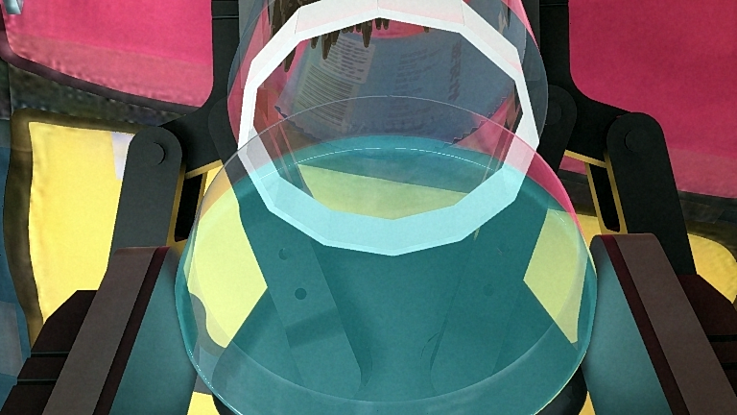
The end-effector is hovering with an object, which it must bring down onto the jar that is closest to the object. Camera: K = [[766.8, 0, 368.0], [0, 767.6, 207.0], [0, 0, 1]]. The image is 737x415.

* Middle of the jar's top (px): (386, 148)
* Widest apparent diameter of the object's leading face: 388 px
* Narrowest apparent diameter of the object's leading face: 309 px
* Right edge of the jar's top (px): (536, 149)
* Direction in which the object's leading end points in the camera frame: [0.01, -0.55, 0.84]
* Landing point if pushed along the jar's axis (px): (385, 171)

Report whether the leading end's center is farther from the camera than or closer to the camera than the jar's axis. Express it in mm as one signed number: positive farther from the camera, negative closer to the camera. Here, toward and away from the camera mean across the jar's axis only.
+5

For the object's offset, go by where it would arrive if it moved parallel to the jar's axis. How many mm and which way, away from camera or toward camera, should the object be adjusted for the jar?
5 mm toward the camera.

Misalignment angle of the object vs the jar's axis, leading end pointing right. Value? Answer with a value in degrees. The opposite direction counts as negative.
-1

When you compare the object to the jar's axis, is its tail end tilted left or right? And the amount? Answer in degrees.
Right, 1 degree

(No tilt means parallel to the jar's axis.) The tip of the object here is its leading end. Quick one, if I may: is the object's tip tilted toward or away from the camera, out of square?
Away

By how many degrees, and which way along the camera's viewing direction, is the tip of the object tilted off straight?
7° away from the camera
